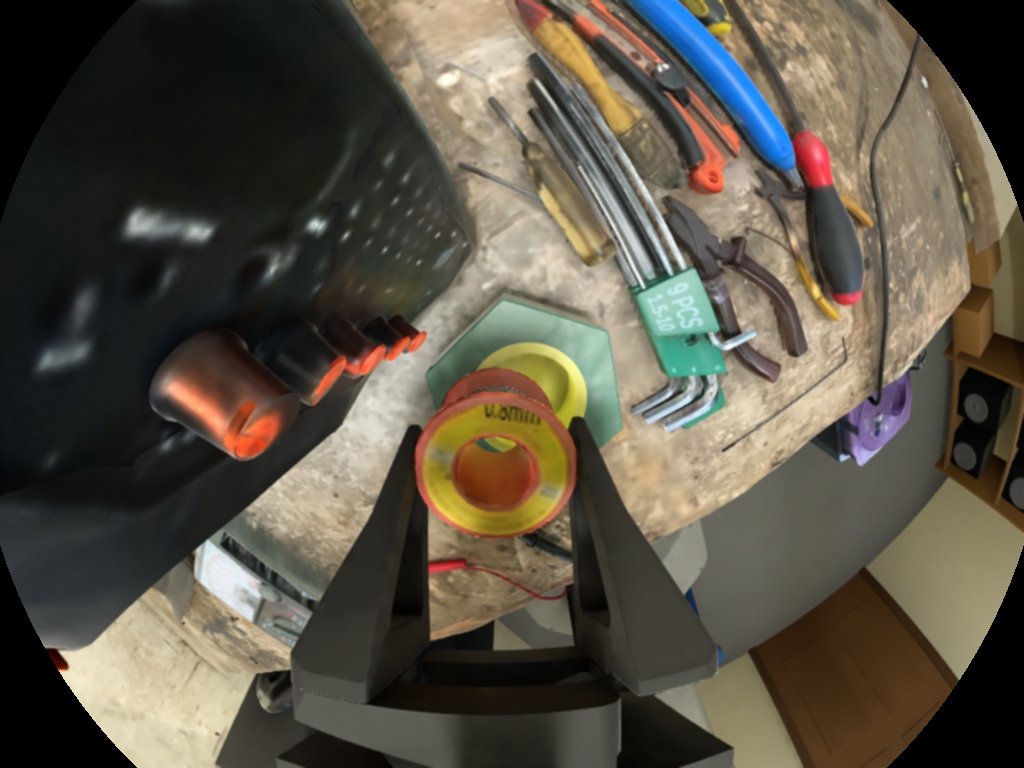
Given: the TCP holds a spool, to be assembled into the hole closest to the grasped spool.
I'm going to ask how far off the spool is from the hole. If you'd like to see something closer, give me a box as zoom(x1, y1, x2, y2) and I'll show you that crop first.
zoom(380, 240, 680, 540)
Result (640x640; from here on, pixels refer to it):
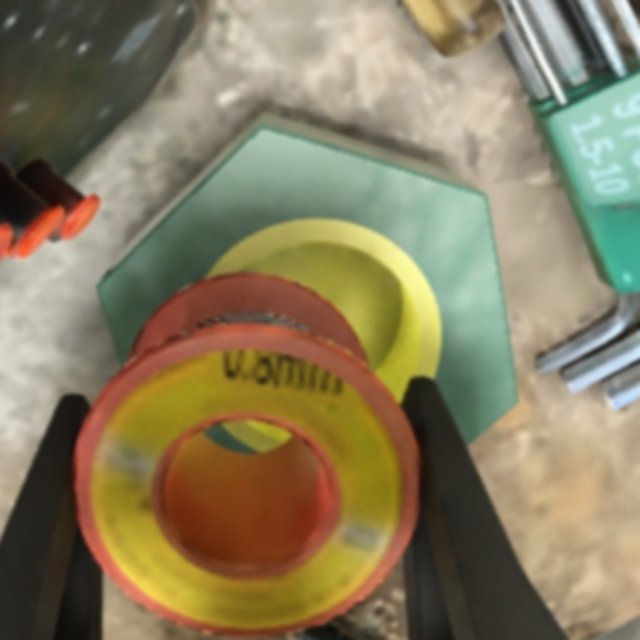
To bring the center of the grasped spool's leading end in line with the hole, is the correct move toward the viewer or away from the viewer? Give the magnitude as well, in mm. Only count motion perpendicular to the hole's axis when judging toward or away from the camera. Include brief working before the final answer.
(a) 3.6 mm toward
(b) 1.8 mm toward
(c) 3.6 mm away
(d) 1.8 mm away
Leading end at (248, 396), hole at (315, 348)
Gap along the axis ≈ 29.0 mm
Pushed straight in, it lands at (252, 342)
Its miss has a component of 7.8 px toward the viewer
Scale that way ≈ 4.28 px/mm
Offset = 7.8 / 4.28 = 1.8 mm
Answer: d
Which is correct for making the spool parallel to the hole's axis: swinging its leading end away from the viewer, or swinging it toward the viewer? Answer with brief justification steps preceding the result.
If it were straight, the spool would be seen about 24° from end-on
It's seen about 18° from end-on
Its rear end leans 24 - 18 = 6° toward the viewer, so its leading end points away from the viewer
Answer: Toward
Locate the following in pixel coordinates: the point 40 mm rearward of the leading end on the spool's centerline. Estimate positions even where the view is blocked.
(242, 486)
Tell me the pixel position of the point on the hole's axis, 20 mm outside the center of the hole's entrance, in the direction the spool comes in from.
(320, 384)
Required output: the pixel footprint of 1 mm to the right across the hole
4.6
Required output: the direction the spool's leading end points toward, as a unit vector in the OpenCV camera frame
[-0.02, -0.20, 0.98]
